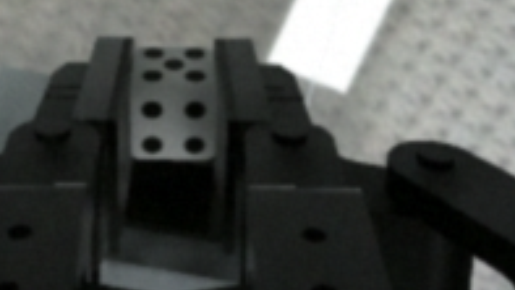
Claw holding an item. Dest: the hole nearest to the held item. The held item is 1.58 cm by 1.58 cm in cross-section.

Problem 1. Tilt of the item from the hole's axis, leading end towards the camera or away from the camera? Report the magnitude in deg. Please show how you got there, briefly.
If it were straight, the item would be seen about 58° from end-on
It's seen about 53° from end-on
Its rear end leans 58 - 53 = 5° towards the camera, so its leading end points away from the camera
Answer: away, 5°
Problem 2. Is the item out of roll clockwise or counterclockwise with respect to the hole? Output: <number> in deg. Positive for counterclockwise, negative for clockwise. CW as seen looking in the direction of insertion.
1
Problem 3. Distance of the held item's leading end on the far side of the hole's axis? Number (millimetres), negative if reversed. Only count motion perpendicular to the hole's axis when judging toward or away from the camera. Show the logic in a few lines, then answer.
Leading end at (173, 137), hole at (166, 190)
Gap along the axis ≈ 7.6 mm
Pushed straight in, it lands at (165, 170)
Its miss has a component of 18.4 px away from the camera
Scale that way ≈ 3.17 px/mm
Offset = 18.4 / 3.17 = 5.8 mm
Answer: 5.8
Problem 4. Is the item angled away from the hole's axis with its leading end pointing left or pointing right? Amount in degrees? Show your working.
Leading end at (173, 137)
10 mm back along its center line: (173, 91)
If it were straight, that would be at (185, 90)
The difference has a component of 10.6 px left
At about 5.52 px/mm, that's 10.6 / 5.52 = 1.9 mm
Its rear end leans asin(1.9 / 10) = 11° that way, so its leading end points right
Answer: right, 11°
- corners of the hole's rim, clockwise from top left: (115, 148), (219, 167), (224, 237), (106, 216)
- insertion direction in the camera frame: [-0.21, 0.92, 0.34]
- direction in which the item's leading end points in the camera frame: [-0.01, 0.91, 0.42]
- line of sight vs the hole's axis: 55°
